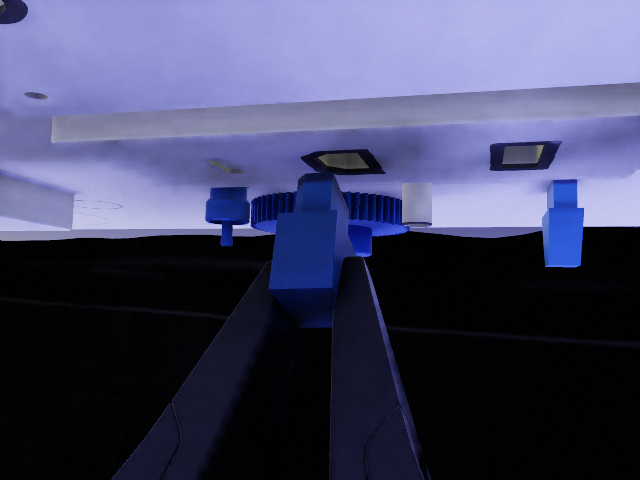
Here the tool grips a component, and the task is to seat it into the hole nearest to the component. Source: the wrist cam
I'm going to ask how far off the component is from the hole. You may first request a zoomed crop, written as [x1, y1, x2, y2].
[180, 110, 460, 390]
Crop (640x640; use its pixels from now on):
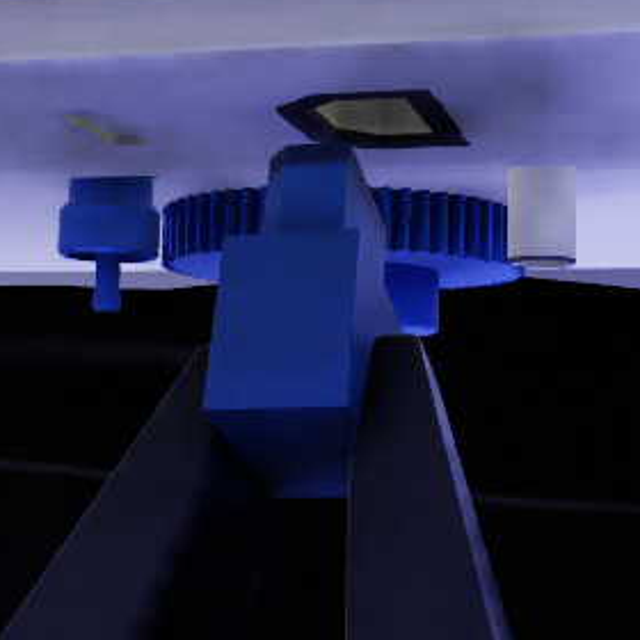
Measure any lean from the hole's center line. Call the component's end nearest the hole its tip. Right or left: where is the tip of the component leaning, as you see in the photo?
right
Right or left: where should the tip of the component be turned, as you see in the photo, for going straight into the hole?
left
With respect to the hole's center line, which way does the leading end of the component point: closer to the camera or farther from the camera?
farther
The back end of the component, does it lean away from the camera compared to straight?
No
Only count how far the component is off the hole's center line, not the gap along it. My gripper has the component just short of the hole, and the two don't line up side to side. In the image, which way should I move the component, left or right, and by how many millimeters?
Right, 4.0 mm
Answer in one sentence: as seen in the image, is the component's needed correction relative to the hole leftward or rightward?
Its needed correction is rightward.
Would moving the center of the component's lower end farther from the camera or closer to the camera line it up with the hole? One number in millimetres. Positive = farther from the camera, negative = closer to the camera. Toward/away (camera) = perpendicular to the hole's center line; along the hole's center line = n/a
0.1
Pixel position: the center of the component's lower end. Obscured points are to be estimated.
(328, 191)
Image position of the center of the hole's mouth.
(372, 123)
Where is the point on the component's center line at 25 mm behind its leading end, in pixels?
(307, 438)
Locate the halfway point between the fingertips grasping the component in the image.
(334, 352)
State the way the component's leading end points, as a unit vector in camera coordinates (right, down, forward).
[0.07, -0.89, 0.46]
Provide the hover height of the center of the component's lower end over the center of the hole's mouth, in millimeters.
6.7 mm
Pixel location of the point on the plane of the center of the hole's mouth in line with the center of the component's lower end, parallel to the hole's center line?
(330, 121)
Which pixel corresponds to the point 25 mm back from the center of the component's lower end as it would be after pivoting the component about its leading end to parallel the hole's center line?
(321, 458)
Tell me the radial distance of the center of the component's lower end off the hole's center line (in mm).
4.0 mm
